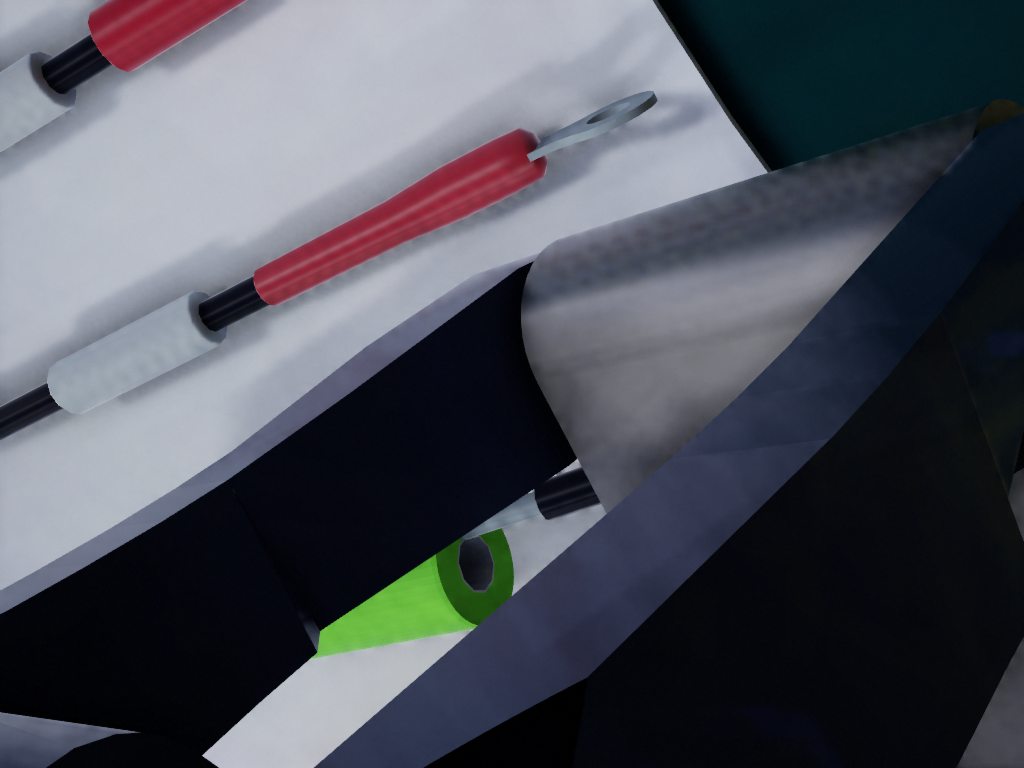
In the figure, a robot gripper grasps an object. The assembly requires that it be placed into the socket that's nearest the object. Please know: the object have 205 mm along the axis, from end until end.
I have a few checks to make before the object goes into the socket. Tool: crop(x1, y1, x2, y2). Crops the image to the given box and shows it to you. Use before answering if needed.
crop(360, 420, 580, 640)
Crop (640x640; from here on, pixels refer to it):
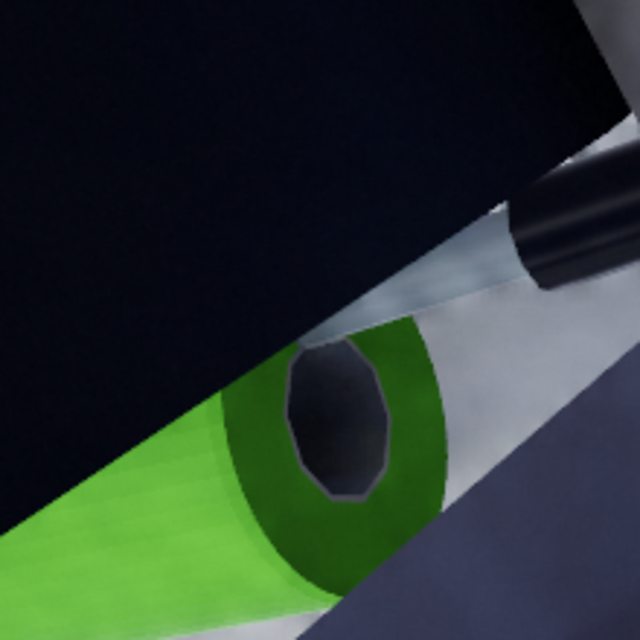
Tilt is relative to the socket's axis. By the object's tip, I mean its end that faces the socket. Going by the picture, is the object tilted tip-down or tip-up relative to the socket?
tip-down
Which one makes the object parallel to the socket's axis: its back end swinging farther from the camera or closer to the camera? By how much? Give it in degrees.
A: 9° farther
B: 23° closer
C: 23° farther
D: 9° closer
D
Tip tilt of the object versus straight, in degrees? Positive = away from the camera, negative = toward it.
-9°
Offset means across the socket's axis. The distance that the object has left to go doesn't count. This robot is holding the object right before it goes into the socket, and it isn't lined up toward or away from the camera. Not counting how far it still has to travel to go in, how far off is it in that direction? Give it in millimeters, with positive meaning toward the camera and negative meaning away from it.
+1.8 mm
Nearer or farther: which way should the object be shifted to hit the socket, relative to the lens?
Farther
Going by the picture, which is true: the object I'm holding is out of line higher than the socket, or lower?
higher
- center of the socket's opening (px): (338, 416)
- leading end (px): (297, 316)
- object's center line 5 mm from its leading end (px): (414, 277)
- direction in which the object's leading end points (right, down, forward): [-0.86, 0.33, 0.39]
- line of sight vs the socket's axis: 53°
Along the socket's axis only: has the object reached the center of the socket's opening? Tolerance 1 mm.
yes
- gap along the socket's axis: 0.5 mm
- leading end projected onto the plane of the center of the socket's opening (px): (286, 319)
